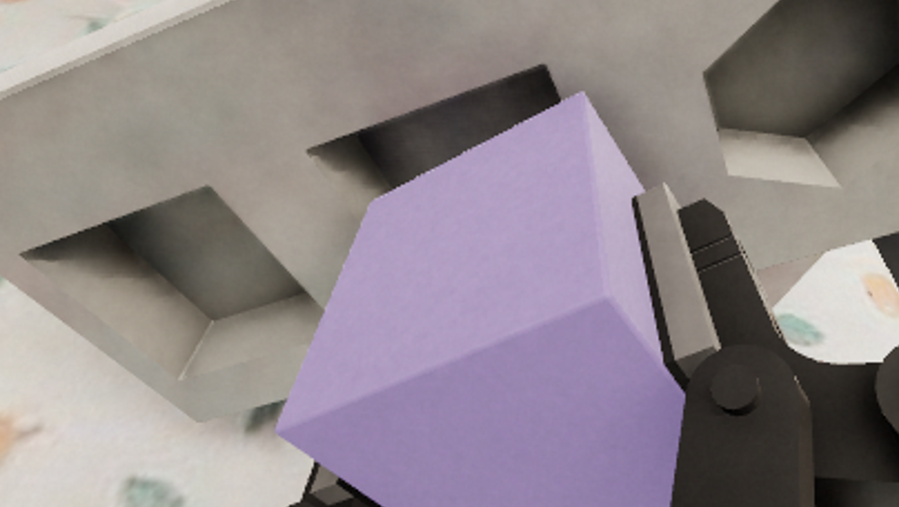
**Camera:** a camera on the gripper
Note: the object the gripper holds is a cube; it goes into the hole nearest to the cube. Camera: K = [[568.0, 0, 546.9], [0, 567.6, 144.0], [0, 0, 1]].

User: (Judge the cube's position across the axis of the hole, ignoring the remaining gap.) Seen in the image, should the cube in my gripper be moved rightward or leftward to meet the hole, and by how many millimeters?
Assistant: Leftward, 13.0 mm

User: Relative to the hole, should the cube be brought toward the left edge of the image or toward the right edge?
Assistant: It should be brought toward the left edge.

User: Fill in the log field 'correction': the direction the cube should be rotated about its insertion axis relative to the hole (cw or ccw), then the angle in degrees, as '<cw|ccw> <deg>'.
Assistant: cw 9

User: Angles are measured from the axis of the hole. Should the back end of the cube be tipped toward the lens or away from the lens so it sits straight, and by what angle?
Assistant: Away from the lens, 2°

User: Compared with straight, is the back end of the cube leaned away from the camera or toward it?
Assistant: Toward the camera

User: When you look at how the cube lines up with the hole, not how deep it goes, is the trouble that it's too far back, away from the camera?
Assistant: Yes
